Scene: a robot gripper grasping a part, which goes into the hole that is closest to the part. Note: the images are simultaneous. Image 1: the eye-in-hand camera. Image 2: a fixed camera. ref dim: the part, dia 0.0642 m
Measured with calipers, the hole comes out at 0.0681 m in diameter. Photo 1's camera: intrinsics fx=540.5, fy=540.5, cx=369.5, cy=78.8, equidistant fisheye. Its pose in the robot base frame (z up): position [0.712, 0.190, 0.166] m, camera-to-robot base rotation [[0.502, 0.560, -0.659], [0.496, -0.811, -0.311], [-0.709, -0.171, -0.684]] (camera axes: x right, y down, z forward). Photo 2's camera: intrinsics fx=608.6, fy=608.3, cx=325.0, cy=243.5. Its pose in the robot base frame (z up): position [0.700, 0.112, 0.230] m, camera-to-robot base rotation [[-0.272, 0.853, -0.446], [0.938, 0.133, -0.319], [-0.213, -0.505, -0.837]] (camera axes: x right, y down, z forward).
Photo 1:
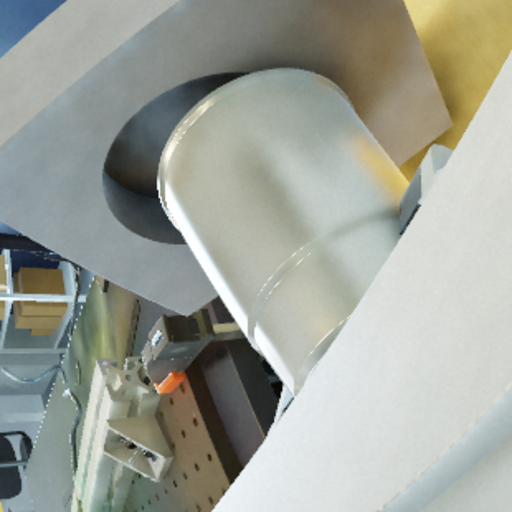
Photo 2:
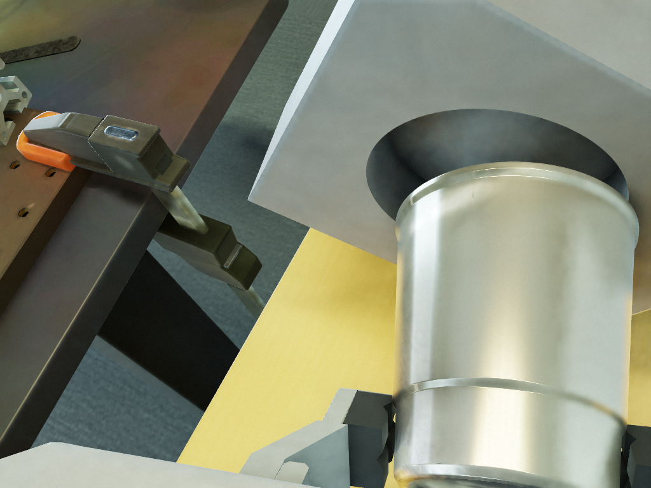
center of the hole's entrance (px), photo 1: (215, 168)
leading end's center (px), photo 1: (262, 164)
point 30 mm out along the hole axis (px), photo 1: (253, 246)
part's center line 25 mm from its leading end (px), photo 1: (299, 219)
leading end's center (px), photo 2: (510, 233)
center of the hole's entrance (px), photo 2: (488, 195)
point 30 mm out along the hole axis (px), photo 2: (469, 294)
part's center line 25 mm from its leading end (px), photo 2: (507, 314)
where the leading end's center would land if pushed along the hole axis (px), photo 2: (512, 221)
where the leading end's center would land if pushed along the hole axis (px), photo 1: (257, 155)
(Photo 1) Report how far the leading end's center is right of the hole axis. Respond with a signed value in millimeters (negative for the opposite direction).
13
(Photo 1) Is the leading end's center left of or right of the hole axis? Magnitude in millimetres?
13 mm right
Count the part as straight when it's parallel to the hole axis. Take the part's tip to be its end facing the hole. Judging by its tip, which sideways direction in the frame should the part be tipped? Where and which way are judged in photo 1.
Right
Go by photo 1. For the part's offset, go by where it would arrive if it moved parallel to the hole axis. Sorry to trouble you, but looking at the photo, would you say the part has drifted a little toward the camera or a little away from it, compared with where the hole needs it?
away
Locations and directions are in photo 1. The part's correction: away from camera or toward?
Toward the camera.
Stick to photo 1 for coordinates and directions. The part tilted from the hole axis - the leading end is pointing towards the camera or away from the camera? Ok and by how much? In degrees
5.4 degrees away
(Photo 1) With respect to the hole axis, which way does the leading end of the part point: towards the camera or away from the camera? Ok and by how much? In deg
5.4 degrees away
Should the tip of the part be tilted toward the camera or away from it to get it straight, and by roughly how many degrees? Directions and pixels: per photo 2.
Toward the camera, 2.2°
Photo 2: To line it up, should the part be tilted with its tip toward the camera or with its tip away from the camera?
Tilt it 2.2° with its tip toward the camera.
